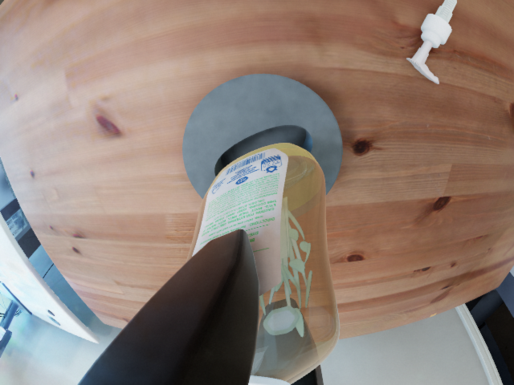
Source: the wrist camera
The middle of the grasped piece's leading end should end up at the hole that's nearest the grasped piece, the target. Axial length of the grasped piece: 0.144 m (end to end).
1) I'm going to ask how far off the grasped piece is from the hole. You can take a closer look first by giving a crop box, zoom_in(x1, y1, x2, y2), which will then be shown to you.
zoom_in(110, 80, 340, 310)
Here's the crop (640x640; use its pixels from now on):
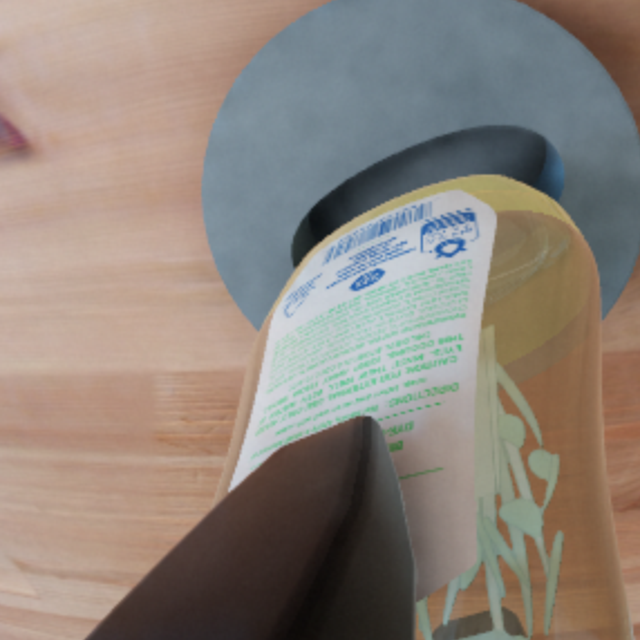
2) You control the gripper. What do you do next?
Shift the grasped piece 0.7 mm right and 6.6 mm toward the camera. Then push it straight in.
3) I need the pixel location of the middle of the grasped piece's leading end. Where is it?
[420, 262]
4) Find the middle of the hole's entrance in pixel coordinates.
[424, 218]
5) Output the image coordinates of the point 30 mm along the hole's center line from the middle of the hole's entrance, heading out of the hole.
[422, 266]
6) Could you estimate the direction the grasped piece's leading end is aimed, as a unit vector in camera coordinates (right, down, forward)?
[0.04, -0.50, 0.86]
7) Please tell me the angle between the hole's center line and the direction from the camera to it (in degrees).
20.7 deg
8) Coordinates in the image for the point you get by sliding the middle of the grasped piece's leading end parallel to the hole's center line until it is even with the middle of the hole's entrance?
[421, 241]
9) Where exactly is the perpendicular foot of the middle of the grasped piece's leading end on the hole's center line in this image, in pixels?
[423, 237]
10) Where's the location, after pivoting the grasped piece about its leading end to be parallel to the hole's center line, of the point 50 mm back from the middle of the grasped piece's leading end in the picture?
[415, 379]
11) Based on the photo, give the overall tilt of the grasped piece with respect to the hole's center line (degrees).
0.9 deg
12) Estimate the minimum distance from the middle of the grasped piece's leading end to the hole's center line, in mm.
6.6 mm
